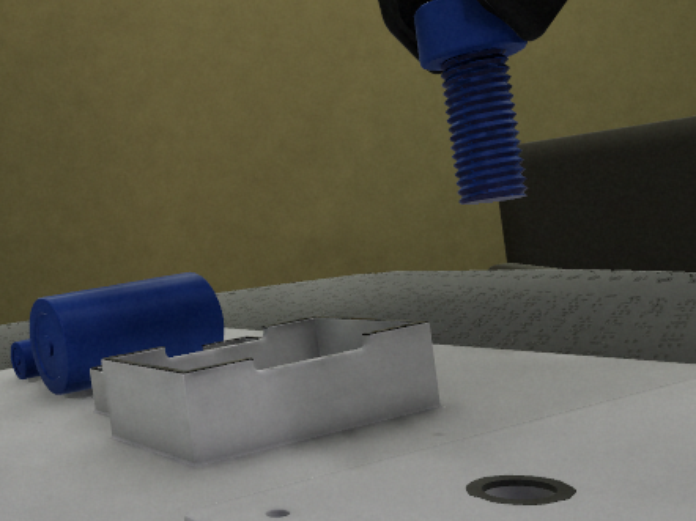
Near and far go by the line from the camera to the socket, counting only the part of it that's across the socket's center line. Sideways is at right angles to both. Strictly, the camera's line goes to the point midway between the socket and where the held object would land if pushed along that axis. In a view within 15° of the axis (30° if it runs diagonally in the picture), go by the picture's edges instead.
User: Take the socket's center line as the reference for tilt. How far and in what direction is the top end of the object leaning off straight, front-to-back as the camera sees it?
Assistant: 6° away from the camera

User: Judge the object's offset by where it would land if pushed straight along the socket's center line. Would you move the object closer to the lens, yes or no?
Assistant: Yes

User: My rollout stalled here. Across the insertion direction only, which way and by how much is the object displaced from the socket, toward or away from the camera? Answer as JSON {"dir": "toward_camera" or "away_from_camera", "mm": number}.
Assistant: {"dir": "away_from_camera", "mm": 2}

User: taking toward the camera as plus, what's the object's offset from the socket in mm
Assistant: -2 mm

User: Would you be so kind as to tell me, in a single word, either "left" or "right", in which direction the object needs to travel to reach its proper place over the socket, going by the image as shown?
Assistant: left

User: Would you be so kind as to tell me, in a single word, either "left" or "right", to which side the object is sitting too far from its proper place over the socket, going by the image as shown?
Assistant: right
